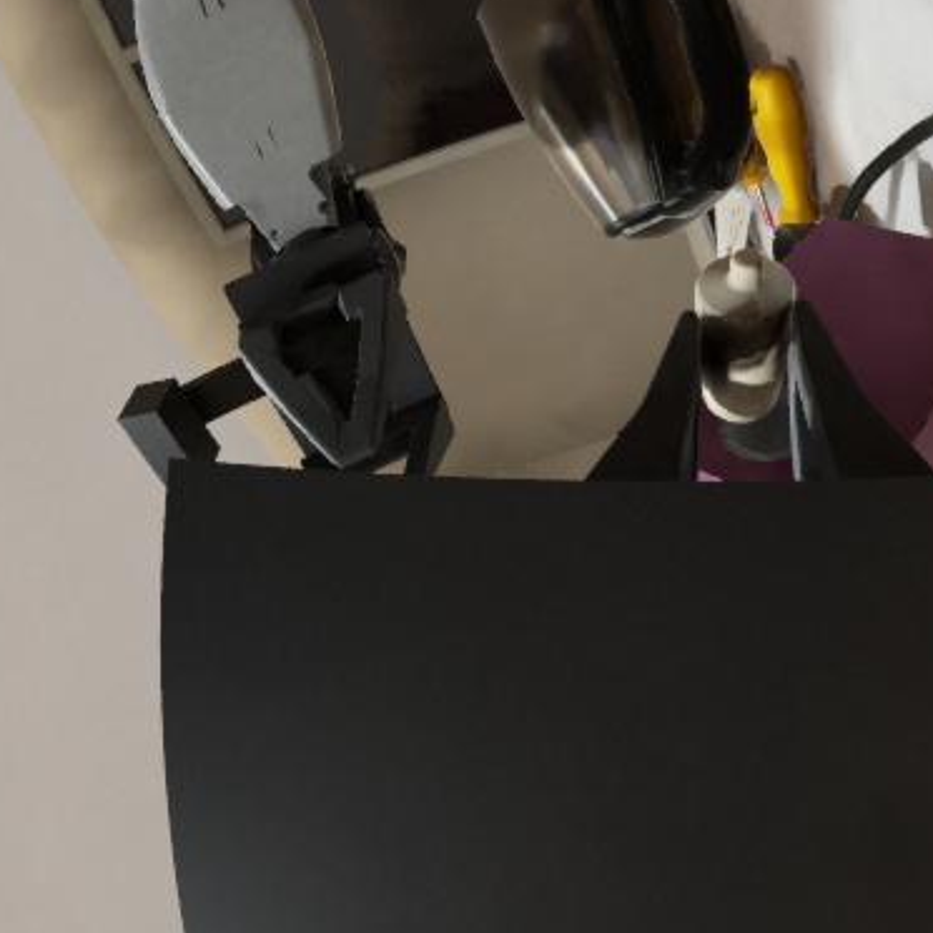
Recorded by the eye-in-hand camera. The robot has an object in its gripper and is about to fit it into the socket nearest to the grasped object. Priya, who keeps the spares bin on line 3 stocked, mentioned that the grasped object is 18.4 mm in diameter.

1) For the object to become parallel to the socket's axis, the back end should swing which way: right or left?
left
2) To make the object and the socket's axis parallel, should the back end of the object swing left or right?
left
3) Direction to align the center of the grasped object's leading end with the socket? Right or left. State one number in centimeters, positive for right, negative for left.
0.52
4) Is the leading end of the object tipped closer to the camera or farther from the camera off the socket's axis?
farther
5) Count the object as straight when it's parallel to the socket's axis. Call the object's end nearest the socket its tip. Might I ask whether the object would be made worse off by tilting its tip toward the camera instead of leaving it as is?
No
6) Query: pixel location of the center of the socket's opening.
(772, 420)
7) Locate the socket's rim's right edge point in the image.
(815, 409)
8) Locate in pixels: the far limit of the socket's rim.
(764, 391)
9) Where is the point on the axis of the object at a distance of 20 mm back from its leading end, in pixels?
(743, 330)
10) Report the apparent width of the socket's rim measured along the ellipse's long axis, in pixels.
89
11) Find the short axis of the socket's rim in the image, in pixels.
62
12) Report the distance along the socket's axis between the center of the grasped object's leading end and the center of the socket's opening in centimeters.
0.89 cm
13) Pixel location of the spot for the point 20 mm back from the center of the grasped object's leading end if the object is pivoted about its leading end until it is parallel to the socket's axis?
(721, 321)
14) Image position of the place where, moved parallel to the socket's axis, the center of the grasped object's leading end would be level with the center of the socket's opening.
(748, 423)
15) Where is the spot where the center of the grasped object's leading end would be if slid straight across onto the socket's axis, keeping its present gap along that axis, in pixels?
(765, 390)
